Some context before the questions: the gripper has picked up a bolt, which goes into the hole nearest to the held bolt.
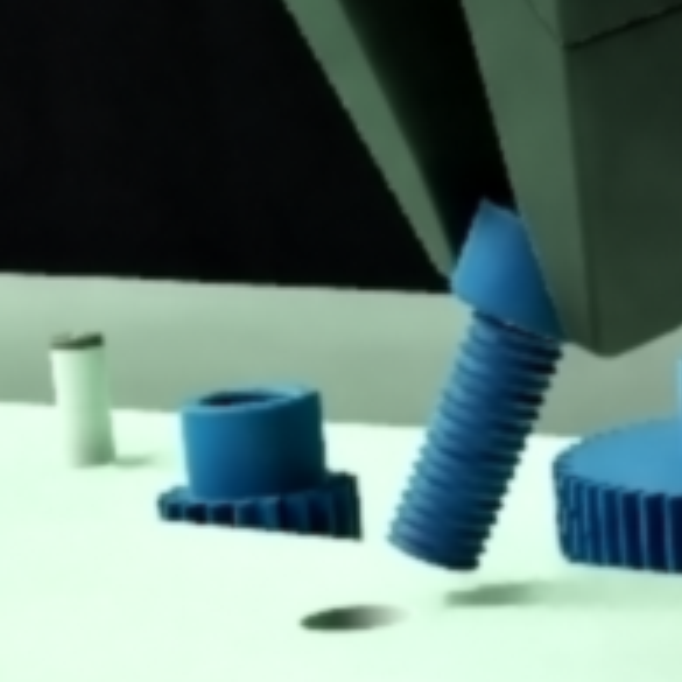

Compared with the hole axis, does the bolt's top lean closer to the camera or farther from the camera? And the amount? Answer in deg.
Closer, 3°
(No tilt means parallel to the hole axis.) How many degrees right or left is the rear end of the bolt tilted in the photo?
25° right.
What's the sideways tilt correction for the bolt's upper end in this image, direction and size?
Left, 25°
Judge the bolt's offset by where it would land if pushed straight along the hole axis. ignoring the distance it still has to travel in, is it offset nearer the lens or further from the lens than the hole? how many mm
further from the lens, 5 mm
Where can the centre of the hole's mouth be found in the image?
[357, 616]
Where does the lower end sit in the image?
[430, 552]
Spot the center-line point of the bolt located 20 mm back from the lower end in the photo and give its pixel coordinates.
[519, 323]
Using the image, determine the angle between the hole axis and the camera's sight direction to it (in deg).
77°
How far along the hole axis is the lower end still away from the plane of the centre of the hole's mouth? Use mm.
4 mm
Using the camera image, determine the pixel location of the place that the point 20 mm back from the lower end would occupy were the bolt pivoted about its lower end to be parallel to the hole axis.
[409, 307]
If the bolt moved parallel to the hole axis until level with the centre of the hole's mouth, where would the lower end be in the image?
[434, 596]
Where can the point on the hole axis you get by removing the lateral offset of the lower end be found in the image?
[353, 571]
